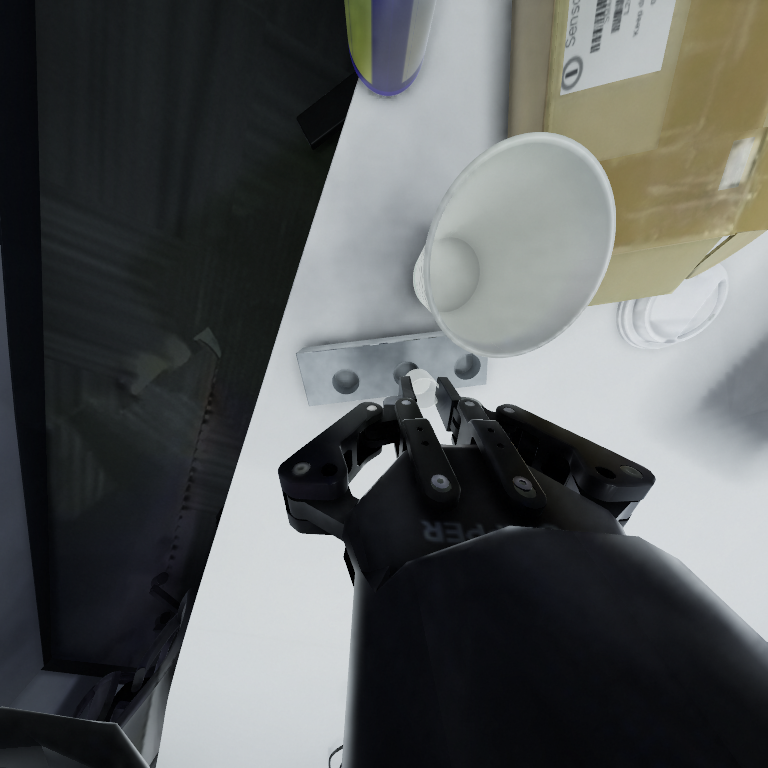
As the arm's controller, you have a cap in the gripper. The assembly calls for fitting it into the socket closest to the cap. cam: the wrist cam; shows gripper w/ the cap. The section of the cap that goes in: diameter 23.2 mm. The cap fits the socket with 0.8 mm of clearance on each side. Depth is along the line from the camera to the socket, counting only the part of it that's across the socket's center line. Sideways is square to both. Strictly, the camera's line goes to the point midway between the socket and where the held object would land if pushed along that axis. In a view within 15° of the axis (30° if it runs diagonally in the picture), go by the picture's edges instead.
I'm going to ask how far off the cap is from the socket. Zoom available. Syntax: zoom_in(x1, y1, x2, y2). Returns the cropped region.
zoom_in(360, 330, 460, 430)
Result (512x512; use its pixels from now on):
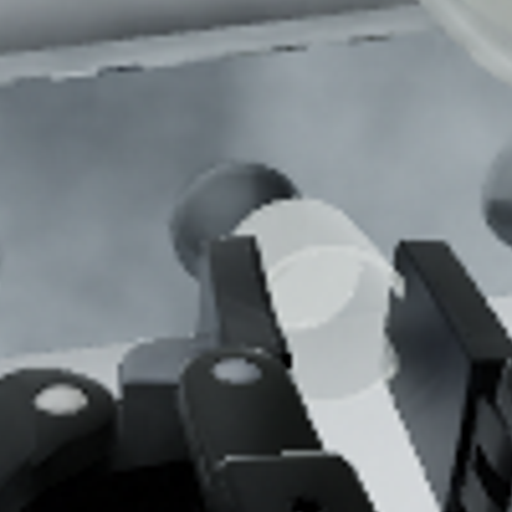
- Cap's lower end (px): (294, 266)
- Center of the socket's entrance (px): (239, 228)
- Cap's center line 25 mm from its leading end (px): (322, 318)
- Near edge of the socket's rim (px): (210, 169)
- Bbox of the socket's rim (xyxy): [170, 161, 308, 292]
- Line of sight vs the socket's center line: 20.8°
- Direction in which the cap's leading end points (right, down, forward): [-0.02, -0.30, 0.95]
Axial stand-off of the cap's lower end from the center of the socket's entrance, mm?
Can't tell exactly at this size: about 19 to 42 mm. A closer look would help.
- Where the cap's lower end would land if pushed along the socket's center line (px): (266, 213)
